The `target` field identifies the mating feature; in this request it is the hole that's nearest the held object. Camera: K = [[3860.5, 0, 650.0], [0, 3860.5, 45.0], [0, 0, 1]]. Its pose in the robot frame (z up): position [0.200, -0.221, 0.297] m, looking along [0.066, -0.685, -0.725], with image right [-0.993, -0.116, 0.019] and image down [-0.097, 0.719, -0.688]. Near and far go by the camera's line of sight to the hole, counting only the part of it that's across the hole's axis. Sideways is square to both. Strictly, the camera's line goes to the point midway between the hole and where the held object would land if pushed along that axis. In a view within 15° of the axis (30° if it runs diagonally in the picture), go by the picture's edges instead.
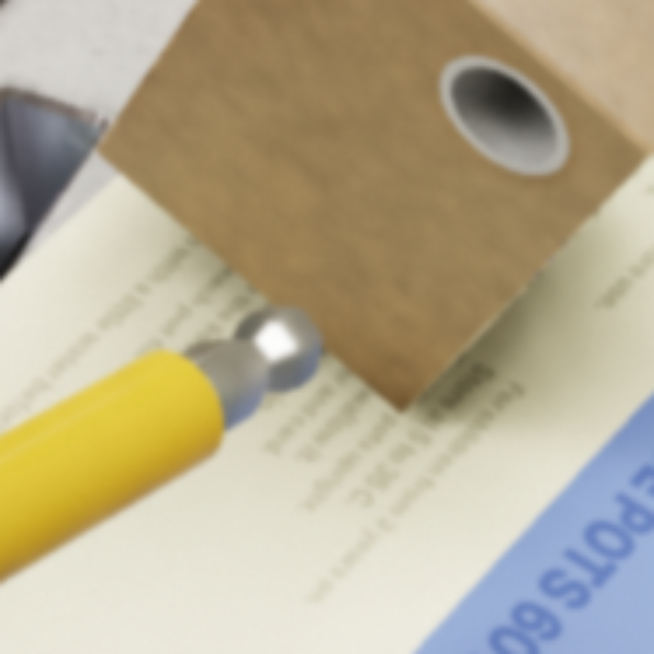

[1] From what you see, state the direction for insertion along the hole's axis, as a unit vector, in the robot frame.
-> [-0.41, -0.91, 0.00]
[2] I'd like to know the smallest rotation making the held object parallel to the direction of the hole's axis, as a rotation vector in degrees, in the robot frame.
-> [-18, 8, 6]
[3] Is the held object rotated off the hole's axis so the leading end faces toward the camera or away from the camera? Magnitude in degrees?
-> 15° away
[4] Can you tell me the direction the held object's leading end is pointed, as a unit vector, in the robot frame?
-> [-0.48, -0.81, -0.33]
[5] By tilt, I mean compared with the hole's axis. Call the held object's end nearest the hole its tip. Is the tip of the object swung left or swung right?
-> It's swung right.
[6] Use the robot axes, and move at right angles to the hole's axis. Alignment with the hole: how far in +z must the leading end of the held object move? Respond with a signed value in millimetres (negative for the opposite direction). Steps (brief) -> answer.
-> Move right ≈ 0.7 mm, along [-0.82, 0.37, -0.45]
Move away from the camera ≈ -0.3 mm, along [0.41, -0.18, -0.89]
z: 0.7 × -0.45 + -0.3 × -0.89 = 0.0 mm
Final answer: 0.0
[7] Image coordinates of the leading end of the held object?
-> (299, 336)
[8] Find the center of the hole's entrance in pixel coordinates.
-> (503, 116)
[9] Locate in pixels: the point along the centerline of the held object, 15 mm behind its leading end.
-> (144, 426)
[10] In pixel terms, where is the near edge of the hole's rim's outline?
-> (527, 88)
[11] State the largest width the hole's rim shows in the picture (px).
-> 125
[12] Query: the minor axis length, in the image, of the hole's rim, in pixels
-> 71
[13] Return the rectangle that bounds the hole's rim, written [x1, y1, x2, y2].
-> [451, 67, 557, 164]
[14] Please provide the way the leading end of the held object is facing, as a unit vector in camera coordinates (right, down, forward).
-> [0.56, -0.31, 0.77]
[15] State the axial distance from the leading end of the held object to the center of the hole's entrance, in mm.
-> 23.1
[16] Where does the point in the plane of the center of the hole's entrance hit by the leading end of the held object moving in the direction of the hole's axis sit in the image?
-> (493, 110)
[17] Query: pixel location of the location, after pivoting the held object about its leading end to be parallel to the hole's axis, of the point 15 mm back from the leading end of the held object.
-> (161, 496)
